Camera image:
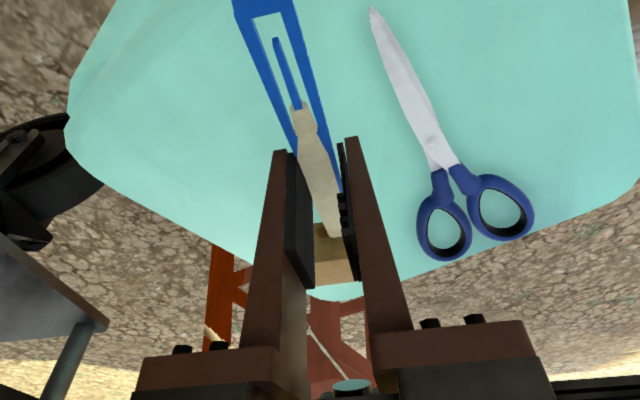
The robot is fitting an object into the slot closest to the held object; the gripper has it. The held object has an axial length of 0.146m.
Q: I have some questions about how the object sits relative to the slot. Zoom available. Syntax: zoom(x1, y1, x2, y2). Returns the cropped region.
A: zoom(290, 170, 390, 270)
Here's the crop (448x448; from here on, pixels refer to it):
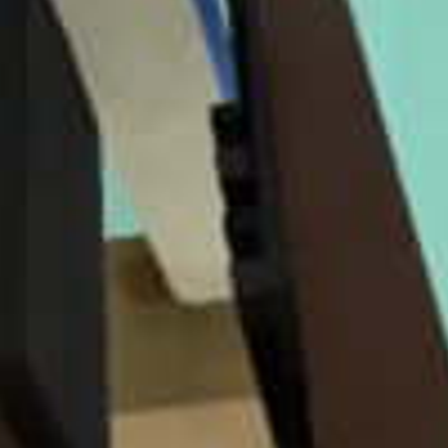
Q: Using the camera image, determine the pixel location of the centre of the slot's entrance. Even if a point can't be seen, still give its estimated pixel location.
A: [174, 275]
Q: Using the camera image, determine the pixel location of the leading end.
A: [231, 284]
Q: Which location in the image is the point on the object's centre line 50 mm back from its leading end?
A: [159, 78]
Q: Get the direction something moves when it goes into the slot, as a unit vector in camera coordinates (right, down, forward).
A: [0.09, 0.52, 0.85]
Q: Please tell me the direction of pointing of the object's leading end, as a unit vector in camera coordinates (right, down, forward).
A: [0.18, 0.43, 0.88]
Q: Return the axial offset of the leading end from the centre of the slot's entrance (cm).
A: 0.3 cm
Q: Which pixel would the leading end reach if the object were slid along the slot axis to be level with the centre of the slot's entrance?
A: [232, 294]
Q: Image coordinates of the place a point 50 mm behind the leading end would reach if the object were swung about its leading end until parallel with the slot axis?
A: [208, 27]
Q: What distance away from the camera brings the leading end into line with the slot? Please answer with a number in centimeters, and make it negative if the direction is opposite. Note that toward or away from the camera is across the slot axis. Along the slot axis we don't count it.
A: 0.3
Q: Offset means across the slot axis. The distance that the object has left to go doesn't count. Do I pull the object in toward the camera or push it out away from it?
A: Push it out away from the camera, 3 mm.
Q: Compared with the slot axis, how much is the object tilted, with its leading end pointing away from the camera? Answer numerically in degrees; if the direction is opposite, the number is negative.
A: 5
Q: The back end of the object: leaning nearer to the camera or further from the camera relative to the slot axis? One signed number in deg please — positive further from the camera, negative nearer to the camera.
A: -5
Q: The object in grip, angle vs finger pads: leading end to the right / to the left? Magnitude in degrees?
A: 0 degrees
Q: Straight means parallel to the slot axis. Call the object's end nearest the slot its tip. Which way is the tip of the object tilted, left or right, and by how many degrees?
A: Right, 5 degrees
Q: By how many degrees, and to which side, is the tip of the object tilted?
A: 5° to the right
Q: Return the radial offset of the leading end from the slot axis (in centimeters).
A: 0.7 cm
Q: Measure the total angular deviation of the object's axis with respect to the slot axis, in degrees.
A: 7 degrees
